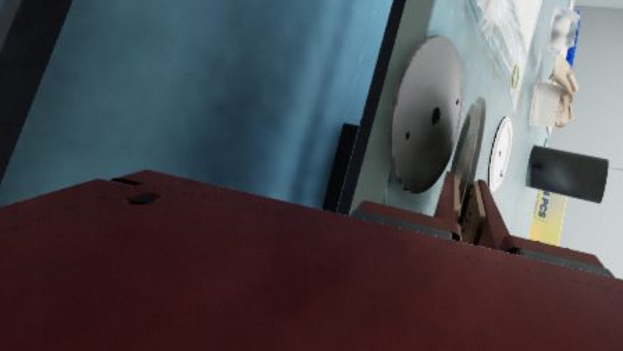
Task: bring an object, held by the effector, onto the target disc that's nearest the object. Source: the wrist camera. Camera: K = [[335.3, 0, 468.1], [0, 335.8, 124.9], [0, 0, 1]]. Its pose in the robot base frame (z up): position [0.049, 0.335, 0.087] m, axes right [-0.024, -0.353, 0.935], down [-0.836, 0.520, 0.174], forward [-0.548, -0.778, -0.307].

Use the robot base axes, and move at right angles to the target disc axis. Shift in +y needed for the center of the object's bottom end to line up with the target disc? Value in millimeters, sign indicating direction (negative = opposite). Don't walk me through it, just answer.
-22.8
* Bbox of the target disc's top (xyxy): [393, 35, 464, 194]
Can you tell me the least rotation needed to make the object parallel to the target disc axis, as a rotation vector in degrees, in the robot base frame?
[-16, 17, 0]
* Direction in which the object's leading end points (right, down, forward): [-0.96, -0.25, -0.09]
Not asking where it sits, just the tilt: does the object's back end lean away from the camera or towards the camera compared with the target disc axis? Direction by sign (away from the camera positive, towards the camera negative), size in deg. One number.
23
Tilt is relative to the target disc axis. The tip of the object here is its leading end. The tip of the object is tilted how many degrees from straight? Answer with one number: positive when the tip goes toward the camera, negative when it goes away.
+23°
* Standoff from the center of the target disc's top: 19.7 mm
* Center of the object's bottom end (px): (453, 175)
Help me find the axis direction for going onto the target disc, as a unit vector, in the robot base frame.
[0.00, 0.00, -1.00]
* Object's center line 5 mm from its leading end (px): (462, 178)
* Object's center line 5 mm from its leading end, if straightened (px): (461, 177)
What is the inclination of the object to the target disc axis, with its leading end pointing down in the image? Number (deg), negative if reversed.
-2
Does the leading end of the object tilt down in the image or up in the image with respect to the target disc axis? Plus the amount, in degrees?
2° up
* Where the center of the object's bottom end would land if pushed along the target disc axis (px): (422, 168)
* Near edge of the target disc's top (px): (397, 100)
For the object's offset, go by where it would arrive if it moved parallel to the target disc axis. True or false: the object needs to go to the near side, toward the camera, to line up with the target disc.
False
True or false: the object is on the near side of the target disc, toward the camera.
True
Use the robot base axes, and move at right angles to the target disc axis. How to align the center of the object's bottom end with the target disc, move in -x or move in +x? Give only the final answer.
+x
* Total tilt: 23°
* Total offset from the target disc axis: 31.9 mm
